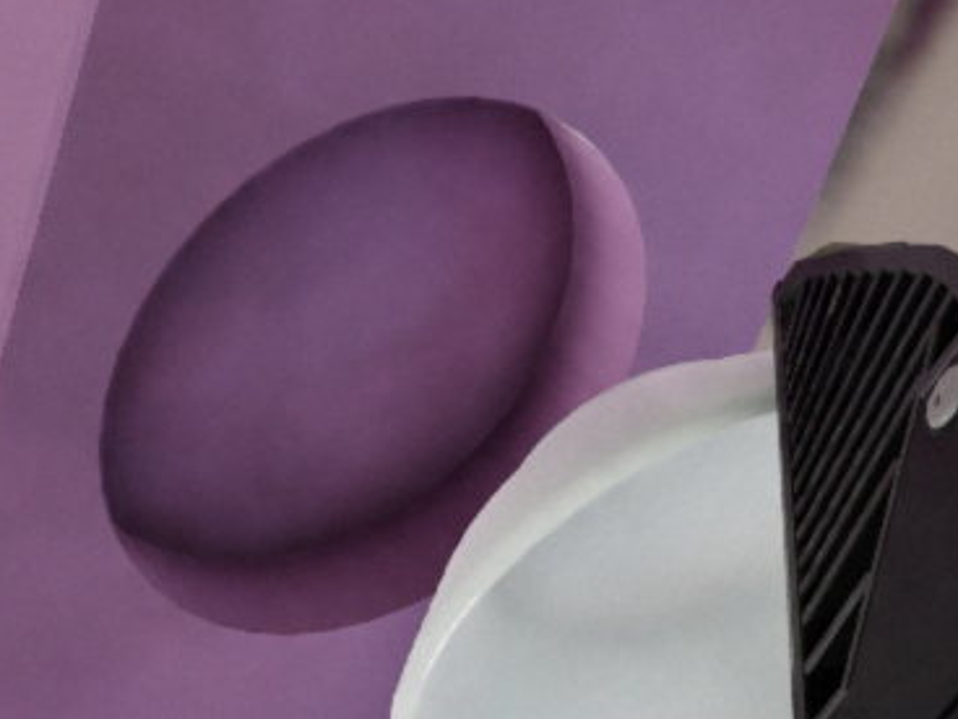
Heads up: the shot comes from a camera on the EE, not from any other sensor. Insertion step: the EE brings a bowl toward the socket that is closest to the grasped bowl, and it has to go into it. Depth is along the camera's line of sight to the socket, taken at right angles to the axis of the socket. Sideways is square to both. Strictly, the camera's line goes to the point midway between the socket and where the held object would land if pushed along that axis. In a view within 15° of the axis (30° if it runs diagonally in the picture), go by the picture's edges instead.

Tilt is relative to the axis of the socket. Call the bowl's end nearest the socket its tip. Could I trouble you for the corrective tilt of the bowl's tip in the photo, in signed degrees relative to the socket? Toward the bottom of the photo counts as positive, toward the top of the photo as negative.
+15.2°
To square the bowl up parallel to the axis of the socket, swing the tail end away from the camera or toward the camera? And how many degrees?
1.1° away
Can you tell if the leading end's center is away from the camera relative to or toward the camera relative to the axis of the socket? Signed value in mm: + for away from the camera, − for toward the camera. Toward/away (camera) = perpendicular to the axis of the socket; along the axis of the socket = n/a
+20.1
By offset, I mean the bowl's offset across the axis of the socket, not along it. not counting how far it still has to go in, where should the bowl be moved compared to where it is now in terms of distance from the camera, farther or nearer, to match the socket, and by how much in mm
nearer, 20.1 mm
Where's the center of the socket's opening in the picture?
[398, 379]
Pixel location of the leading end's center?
[658, 487]
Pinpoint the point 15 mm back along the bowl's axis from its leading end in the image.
[716, 592]
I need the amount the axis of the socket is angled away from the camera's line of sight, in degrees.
44.4
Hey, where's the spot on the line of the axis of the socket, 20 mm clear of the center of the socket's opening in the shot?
[502, 482]
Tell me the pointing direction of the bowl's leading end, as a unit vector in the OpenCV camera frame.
[-0.40, -0.62, 0.67]
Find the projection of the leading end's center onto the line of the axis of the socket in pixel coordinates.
[496, 476]
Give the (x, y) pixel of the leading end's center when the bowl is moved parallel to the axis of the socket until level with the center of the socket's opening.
[558, 398]
